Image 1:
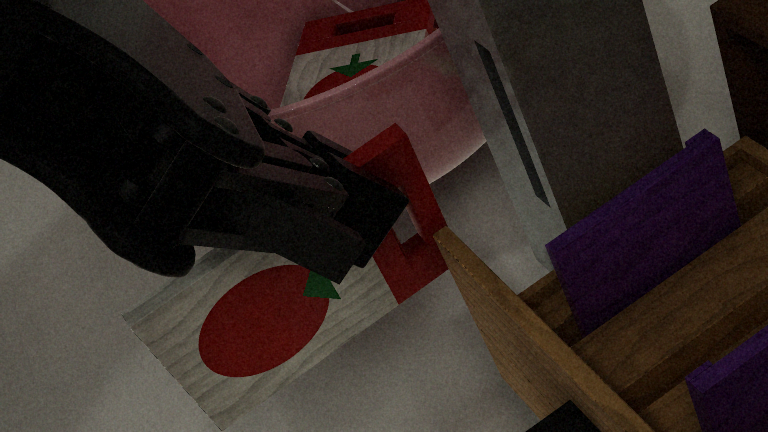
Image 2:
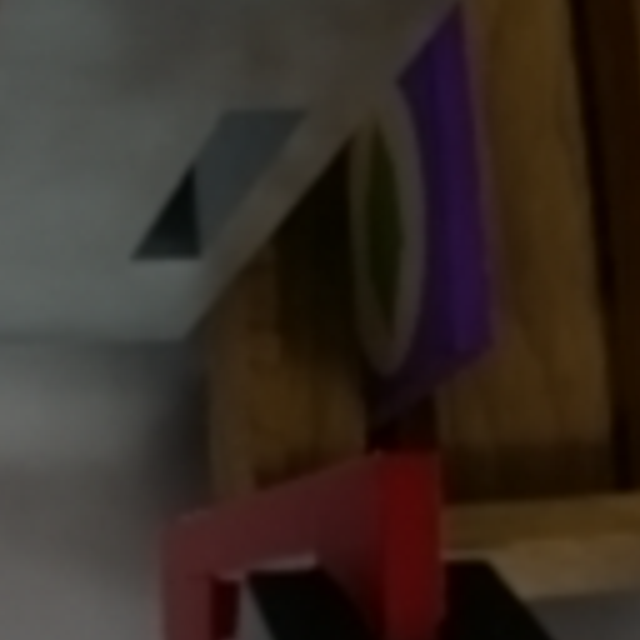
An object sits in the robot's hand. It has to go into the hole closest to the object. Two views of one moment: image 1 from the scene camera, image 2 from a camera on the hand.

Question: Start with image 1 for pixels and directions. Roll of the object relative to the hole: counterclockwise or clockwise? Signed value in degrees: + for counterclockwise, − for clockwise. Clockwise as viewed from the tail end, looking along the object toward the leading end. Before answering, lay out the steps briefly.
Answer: Across its leading end, its midline runs from [425, 188] to [437, 201]
Matched to the hole, that would run from [426, 189] to [436, 199]
So it's rolled about 10° clockwise
Answer: -10

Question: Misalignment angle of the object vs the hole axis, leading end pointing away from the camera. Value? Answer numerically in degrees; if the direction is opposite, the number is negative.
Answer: -1

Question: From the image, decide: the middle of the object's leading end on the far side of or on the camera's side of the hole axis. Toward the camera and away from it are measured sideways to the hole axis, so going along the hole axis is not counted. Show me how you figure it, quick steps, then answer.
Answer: Image 1: leading end at [431, 194], hole at [514, 127]
Image 2: leading end at [285, 491], hole at [210, 193]
Let g be the gap along the axis, d the offset away from image 1's camera, and s the offset downward in image 1
s ≈ 2.0 mm
In image 1 it looks 23.9 mm out along the axis: 0.96 g + 0.27 d = 23.9
In image 2 it looks 4.9 mm across the axis (right is positive): -0.88 d + 0.48 s = 4.9
Solving: g = 26.2 mm, d = -4.5 mm
Answer: camera's side

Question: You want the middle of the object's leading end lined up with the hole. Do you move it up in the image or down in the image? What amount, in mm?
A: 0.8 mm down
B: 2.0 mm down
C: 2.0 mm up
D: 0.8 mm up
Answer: C
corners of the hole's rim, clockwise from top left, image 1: [473, 39], [489, 50], [551, 208], [535, 195]
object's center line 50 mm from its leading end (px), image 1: [249, 323]
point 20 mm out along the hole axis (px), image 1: [444, 175]
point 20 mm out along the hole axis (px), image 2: [222, 425]
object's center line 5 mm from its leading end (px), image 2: [287, 552]
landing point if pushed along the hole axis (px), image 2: [267, 187]
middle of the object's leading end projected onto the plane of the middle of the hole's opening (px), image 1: [523, 132]
